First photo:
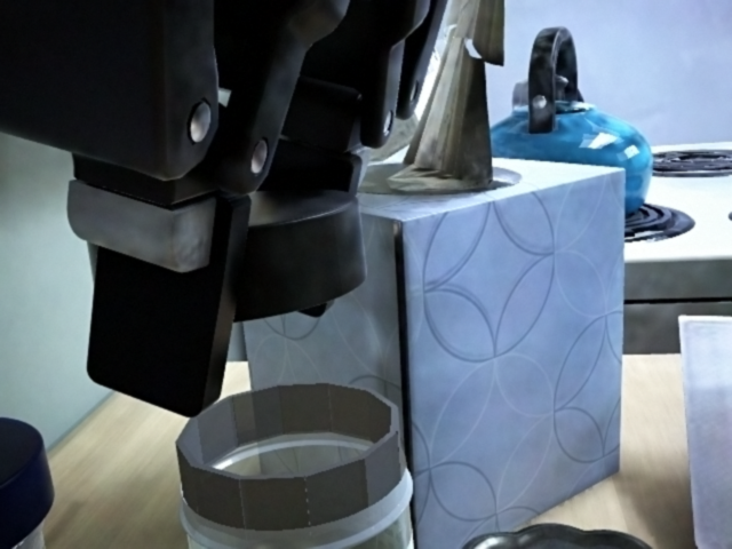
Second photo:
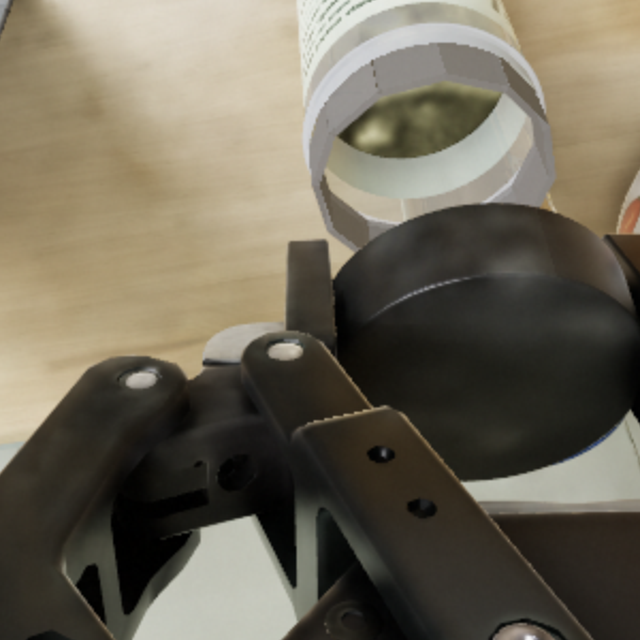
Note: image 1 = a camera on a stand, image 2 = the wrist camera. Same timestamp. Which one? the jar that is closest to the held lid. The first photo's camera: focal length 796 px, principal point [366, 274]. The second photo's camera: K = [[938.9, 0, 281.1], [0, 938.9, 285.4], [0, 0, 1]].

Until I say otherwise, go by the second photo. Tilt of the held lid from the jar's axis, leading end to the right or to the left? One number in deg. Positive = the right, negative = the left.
1.2
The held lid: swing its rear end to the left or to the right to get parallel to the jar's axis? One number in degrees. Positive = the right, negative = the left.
1.2
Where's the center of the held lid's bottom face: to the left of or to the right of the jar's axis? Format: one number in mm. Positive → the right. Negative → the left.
0.5
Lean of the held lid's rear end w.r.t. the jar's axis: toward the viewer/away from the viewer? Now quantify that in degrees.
away, 1.0°
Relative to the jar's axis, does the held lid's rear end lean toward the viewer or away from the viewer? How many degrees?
away, 1.0°
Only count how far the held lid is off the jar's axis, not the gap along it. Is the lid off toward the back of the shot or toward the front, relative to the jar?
Toward the back
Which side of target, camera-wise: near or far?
Far.
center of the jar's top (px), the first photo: [289, 423]
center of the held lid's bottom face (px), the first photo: [235, 287]
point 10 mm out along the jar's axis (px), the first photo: [284, 377]
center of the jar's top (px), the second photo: [433, 181]
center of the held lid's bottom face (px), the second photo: [469, 320]
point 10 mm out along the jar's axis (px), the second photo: [441, 215]
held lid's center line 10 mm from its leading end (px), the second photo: [478, 365]
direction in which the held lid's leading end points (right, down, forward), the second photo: [-0.01, -0.70, 0.72]
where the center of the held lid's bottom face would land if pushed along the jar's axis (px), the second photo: [443, 211]
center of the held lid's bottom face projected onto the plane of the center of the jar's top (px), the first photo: [252, 426]
